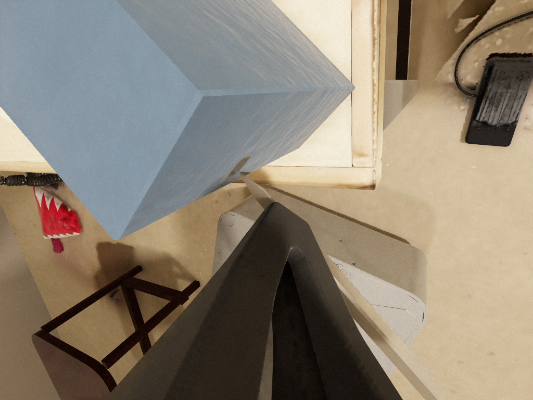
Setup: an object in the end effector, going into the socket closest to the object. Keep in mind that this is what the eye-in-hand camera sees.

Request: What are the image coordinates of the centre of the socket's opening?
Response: (238, 166)

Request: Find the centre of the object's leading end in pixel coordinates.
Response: (241, 173)

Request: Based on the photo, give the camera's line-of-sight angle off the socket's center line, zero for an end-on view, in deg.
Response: 77 degrees

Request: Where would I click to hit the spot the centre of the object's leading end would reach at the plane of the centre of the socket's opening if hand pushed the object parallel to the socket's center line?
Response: (238, 171)

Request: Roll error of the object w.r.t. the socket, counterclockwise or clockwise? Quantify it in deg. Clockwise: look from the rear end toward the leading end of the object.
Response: counterclockwise, 20 degrees

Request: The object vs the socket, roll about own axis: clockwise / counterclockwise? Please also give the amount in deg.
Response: counterclockwise, 20 degrees

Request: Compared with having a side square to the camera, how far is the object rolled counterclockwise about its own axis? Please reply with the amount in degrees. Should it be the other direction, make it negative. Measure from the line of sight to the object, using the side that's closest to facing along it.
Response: -36

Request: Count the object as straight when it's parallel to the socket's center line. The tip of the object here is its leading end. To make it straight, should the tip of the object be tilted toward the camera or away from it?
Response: The tip should be tilted 10° away from the camera.

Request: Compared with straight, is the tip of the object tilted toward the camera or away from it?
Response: The tip is tilted 10° toward the camera.

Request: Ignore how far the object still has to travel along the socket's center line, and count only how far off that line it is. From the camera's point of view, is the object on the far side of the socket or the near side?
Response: The far side

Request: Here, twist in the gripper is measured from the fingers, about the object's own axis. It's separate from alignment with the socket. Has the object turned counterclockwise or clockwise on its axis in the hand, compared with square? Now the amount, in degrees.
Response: counterclockwise, 19 degrees
